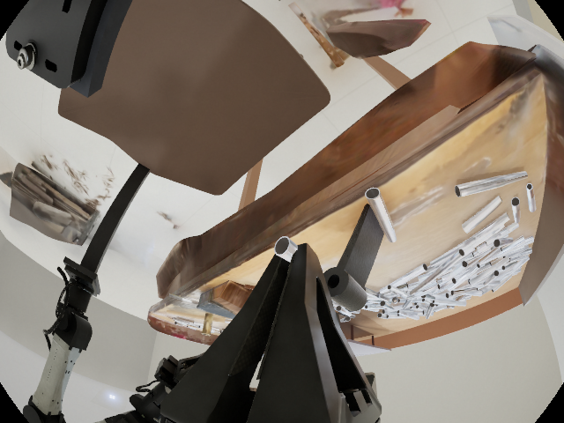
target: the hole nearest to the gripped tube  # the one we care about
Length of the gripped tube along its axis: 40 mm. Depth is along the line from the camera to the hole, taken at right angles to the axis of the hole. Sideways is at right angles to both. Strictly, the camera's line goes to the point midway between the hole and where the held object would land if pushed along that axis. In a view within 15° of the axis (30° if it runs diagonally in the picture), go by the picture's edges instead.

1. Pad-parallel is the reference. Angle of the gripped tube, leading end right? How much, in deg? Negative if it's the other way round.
0
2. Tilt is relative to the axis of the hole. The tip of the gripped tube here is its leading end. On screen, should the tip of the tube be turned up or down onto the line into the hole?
down
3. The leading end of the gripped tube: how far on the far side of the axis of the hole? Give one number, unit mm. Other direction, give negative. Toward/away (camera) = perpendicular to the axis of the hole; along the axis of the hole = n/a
+4.7
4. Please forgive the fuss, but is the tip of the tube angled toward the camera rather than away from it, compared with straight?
No
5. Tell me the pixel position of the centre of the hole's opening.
[333, 281]
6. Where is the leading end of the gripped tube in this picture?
[318, 271]
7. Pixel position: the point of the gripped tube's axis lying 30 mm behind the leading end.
[293, 253]
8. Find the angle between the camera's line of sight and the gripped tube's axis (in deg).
26°
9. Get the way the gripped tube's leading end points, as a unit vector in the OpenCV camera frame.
[0.49, 0.47, 0.73]
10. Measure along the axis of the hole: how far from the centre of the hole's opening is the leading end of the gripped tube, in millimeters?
10.7 mm
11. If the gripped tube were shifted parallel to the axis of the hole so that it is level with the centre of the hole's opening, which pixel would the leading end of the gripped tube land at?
[327, 278]
